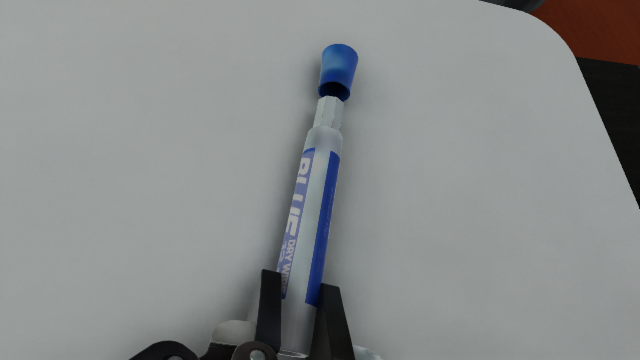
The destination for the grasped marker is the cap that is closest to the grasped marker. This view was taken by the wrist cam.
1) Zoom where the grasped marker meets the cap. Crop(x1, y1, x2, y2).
crop(270, 80, 380, 190)
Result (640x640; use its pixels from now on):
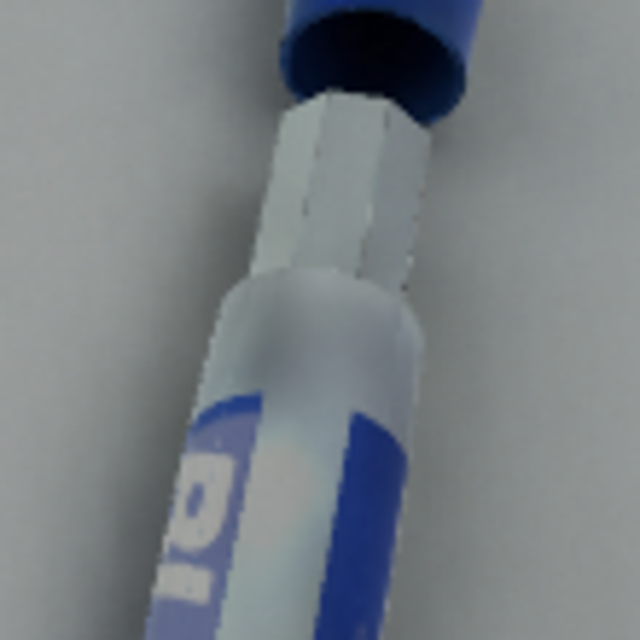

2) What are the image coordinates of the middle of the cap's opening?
(372, 71)

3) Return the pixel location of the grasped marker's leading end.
(355, 144)

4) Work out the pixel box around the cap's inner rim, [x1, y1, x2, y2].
[288, 10, 458, 129]

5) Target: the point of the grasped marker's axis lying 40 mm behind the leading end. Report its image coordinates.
(276, 562)

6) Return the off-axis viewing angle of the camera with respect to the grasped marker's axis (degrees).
50 degrees

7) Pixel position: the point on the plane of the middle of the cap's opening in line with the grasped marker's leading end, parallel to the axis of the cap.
(367, 71)
